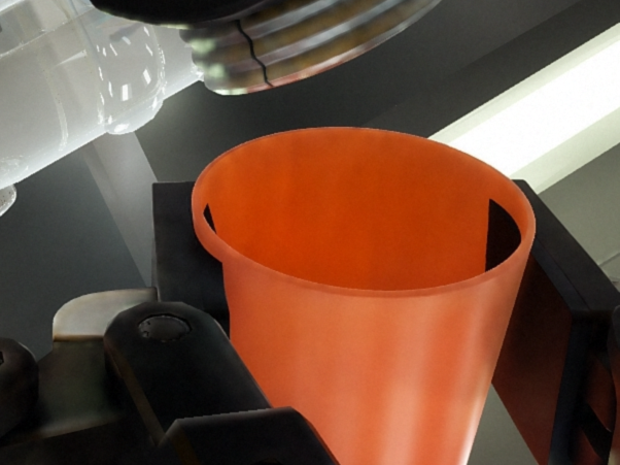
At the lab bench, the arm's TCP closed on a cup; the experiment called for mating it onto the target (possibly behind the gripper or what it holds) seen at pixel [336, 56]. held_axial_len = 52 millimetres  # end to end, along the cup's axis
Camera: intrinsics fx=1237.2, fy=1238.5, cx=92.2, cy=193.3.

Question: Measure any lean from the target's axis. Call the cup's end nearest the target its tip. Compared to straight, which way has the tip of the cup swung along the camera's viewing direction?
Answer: Toward the camera

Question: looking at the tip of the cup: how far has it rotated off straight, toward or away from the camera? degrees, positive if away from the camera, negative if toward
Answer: -13°

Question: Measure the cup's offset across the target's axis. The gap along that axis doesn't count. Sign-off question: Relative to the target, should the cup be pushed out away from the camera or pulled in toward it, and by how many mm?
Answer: Out away from the camera, 2.4 mm

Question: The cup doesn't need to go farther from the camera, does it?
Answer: Yes, it does.

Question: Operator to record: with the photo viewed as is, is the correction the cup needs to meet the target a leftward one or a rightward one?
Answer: Rightward

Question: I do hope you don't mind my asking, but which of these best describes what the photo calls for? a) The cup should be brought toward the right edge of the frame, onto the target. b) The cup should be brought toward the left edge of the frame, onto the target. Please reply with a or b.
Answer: a

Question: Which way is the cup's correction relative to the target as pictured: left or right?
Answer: Right

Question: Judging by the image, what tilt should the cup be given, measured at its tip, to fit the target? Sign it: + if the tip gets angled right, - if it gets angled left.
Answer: -25°

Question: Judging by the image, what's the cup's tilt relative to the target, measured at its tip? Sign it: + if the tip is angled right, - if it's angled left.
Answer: 25°

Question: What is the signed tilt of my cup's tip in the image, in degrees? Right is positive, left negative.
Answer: 25°
